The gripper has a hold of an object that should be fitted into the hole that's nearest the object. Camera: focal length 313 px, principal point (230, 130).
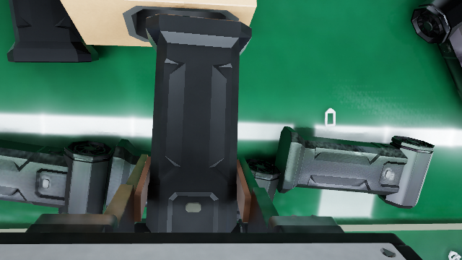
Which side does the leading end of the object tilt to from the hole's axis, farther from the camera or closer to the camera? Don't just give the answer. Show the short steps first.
Leading end at (199, 30)
50 mm back along its center line: (196, 108)
If it were straight, that would be at (201, 106)
The difference has a component of 3.2 px farther from the camera
At about 0.51 px/mm, that's 3.2 / 0.51 = 6.3 mm
Its tail end leans asin(6.3 / 50) = 7° that way, so its leading end points closer to the camera
Answer: Closer
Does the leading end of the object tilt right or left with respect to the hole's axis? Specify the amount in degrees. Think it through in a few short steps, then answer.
Leading end at (199, 30)
50 mm back along its center line: (196, 108)
If it were straight, that would be at (201, 106)
The difference has a component of 4.9 px left
At about 1.68 px/mm, that's 4.9 / 1.68 = 2.9 mm
Its tail end leans asin(2.9 / 50) = 3° that way, so its leading end points right
Answer: 3° right
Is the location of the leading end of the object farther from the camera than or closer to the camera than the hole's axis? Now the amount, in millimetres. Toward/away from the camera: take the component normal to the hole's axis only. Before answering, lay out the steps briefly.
Leading end at (199, 30), hole at (182, 27)
Gap along the axis ≈ 13.4 mm
Pushed straight in, it lands at (198, 11)
Its miss has a component of 16.6 px closer to the camera
Scale that way ≈ 0.87 px/mm
Offset = 16.6 / 0.87 = 19.1 mm
Answer: 19.1 mm closer
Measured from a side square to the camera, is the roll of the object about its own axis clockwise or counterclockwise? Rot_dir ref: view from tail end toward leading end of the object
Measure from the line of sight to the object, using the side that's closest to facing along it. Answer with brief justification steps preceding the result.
Across its leading end, its midline runs from (147, 25) to (248, 34)
Square to the camera, that would run from (148, 26) to (248, 33)
So it's rolled about 2° clockwise
Answer: Clockwise
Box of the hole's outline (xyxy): [131, 9, 231, 42]
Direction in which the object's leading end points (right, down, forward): [0.03, -0.99, 0.11]
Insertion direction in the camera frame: [-0.05, -0.97, 0.23]
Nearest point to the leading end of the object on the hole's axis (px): (182, 44)
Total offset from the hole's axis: 22.0 mm
